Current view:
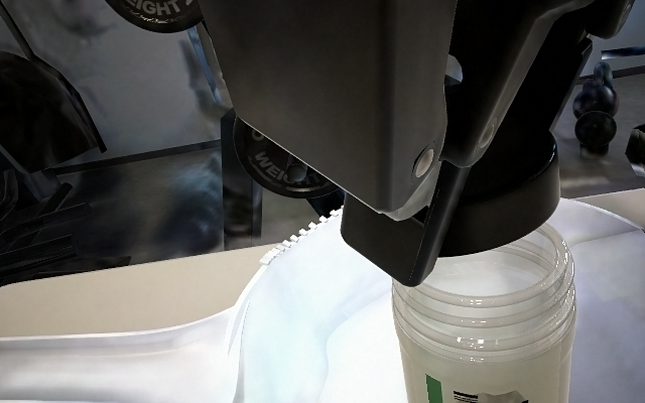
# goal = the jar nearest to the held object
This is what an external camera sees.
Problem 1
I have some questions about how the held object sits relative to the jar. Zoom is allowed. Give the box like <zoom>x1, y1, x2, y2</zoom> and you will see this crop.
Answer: <zoom>240, 13, 630, 403</zoom>
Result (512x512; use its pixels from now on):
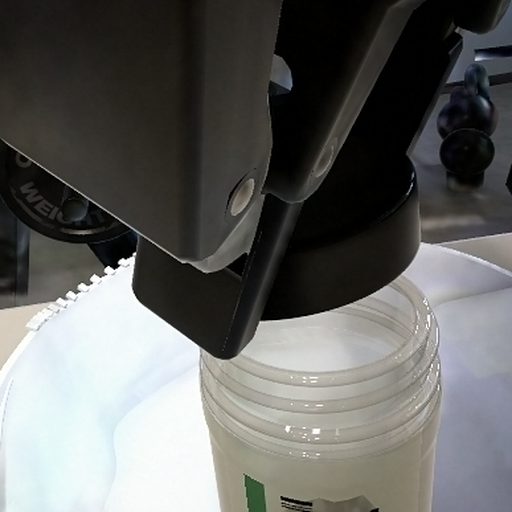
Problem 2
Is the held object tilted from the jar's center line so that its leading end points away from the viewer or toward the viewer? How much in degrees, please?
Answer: 1° toward
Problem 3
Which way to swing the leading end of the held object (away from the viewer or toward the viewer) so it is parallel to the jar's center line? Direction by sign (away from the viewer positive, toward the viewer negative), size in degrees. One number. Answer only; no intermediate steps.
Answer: 1
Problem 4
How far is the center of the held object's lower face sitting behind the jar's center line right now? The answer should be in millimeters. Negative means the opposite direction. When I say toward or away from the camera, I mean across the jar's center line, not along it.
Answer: 1.8
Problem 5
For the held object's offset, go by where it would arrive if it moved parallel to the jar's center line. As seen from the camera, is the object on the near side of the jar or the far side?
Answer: far
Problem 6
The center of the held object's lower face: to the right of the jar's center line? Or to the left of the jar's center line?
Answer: left
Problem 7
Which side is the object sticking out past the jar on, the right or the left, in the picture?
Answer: left
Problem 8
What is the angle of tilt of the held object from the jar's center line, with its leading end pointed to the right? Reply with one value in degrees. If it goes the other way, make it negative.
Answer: 5
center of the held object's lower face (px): (277, 244)
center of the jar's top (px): (311, 306)
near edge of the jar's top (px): (317, 381)
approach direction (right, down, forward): [0.17, 0.85, 0.49]
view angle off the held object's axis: 61°
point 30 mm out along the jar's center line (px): (307, 166)
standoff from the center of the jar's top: 13.4 mm
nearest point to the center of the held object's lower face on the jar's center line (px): (309, 247)
